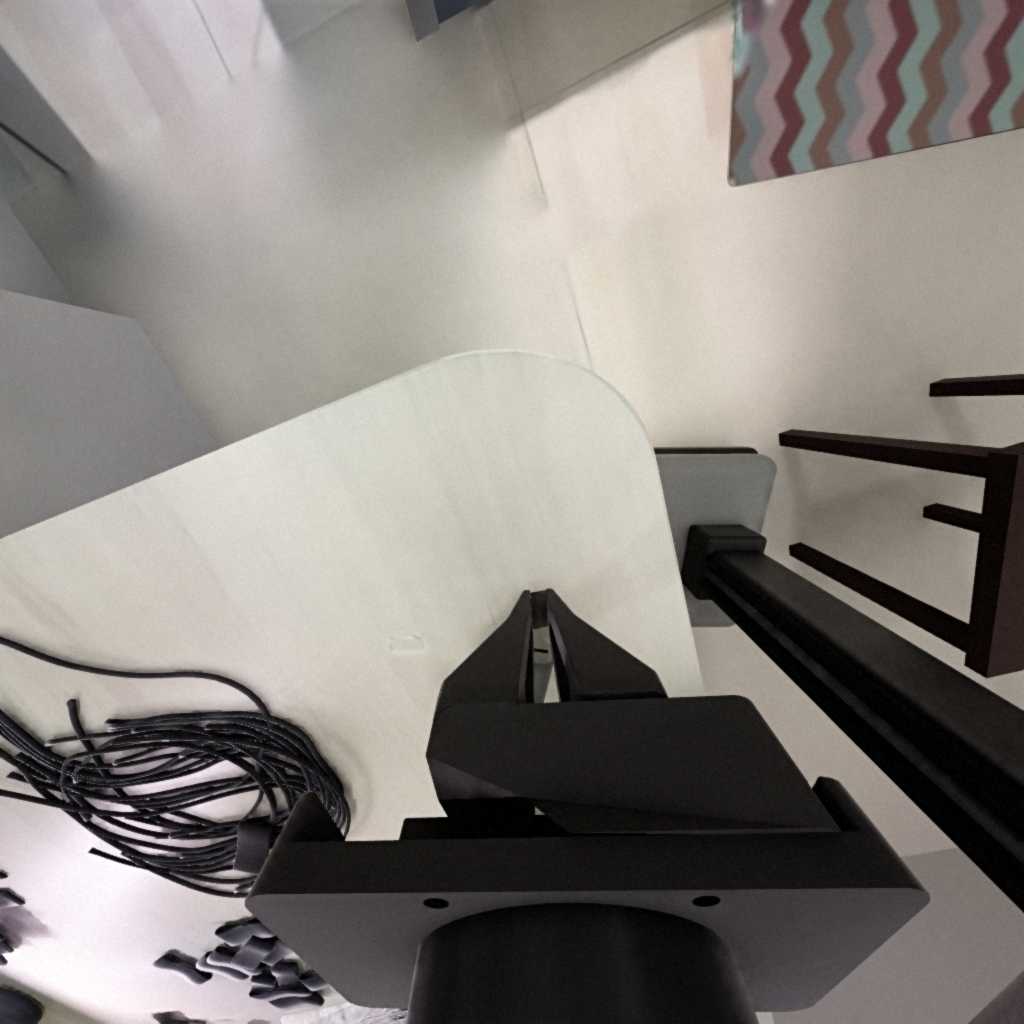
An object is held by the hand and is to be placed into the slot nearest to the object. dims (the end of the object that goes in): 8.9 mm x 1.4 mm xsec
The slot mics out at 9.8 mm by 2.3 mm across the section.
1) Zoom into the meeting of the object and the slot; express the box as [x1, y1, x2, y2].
[470, 570, 580, 680]
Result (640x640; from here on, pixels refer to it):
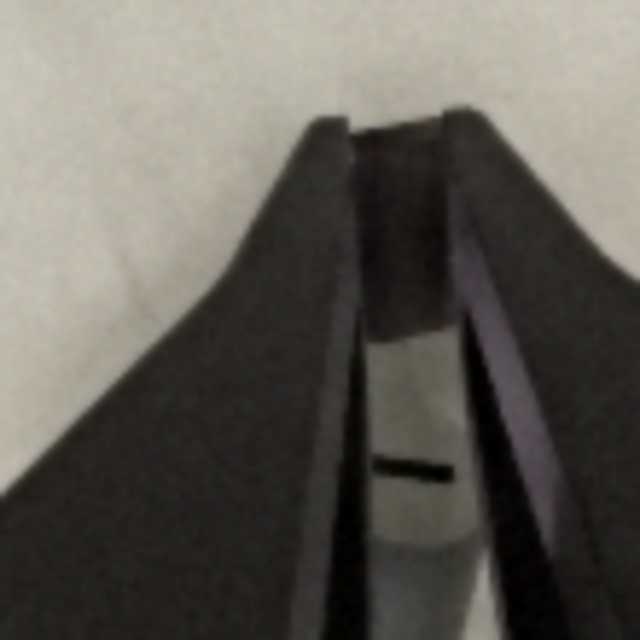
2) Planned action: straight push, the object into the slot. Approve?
No. Swing the object's tail end 14° to the right and 5° away from the viewer, pivoting on its leading end. Roll it 9° clockwise, as seen from its tail end. Move the object 2 mm to the right and 3 mm away from the viewer. Then guide it straight in.
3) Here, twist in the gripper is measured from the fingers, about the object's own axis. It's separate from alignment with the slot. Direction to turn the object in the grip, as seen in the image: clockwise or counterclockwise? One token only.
clockwise
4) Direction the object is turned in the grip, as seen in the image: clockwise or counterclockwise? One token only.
counterclockwise
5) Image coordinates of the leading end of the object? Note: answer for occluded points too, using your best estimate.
(411, 333)
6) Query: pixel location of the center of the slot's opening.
(400, 468)
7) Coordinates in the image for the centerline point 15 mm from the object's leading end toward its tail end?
(397, 183)
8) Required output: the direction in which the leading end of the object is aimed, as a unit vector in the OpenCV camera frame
[0.11, 0.93, 0.35]
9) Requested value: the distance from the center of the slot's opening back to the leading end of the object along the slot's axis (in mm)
16
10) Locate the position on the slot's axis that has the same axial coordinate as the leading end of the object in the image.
(434, 317)
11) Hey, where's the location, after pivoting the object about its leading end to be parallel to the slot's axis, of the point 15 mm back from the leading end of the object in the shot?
(445, 181)
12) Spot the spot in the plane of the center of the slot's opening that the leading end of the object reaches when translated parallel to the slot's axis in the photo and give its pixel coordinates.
(377, 485)
